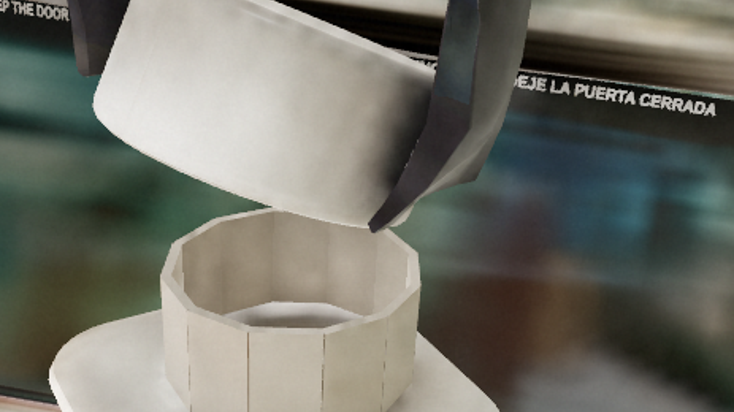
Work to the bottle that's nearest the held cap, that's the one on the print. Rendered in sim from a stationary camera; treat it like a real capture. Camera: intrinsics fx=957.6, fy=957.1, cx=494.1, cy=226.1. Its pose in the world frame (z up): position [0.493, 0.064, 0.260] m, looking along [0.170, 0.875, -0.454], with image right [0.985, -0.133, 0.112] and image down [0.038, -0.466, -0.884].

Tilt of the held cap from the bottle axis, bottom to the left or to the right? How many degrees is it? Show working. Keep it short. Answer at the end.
Bottom at (255, 166)
20 mm back along its center line: (309, 24)
If it were straight, that would be at (255, 18)
The difference has a component of 54.0 px to the right
At about 8.16 px/mm, that's 54.0 / 8.16 = 6.6 mm
Its top leans asin(6.6 / 20) = 19° that way, so its bottom points to the left
So: 19° left
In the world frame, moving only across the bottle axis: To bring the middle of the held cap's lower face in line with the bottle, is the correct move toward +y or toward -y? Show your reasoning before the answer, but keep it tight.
Move to the right ≈ 5.4 mm, along [1.00, 0.06, 0.00]
Move away from the viewer ≈ 3.9 mm, along [-0.06, 1.00, 0.00]
y: 5.4 × 0.06 + 3.9 × 1.0 = 4.2 mm
So: +y
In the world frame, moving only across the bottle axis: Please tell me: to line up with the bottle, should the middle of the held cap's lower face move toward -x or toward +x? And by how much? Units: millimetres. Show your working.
Move to the right ≈ 5.4 mm, along [1.00, 0.06, 0.00]
Move away from the viewer ≈ 3.9 mm, along [-0.06, 1.00, 0.00]
x: 5.4 × 1.0 + 3.9 × -0.06 = 5.2 mm
So: 5.2 mm +x
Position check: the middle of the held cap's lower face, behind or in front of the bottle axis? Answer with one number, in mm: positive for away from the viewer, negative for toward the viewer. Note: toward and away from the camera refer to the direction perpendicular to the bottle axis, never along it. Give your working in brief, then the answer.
Bottom at (255, 166), bottle at (294, 264)
Gap along the axis ≈ 17.1 mm
Pushed straight on, it lands at (255, 278)
Its miss has a component of 13.8 px toward the viewer
Scale that way ≈ 3.56 px/mm
Offset = 13.8 / 3.56 = 3.9 mm
So: -3.9
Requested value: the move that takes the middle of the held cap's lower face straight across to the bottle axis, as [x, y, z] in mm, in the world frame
[5.1, 4.2, 0.0]
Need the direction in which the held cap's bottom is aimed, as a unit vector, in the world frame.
[-0.32, -0.24, -0.92]
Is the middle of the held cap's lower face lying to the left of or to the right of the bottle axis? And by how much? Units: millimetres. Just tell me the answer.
5.4 mm left
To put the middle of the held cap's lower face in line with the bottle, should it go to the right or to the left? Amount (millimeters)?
5.4 mm right
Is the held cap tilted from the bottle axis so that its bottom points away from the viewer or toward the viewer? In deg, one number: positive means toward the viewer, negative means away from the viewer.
13
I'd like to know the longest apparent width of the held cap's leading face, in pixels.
335
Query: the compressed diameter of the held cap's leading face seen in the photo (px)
62
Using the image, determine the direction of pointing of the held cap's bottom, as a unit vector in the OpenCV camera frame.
[-0.38, 0.91, 0.16]
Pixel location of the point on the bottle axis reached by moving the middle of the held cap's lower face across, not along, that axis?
(297, 156)
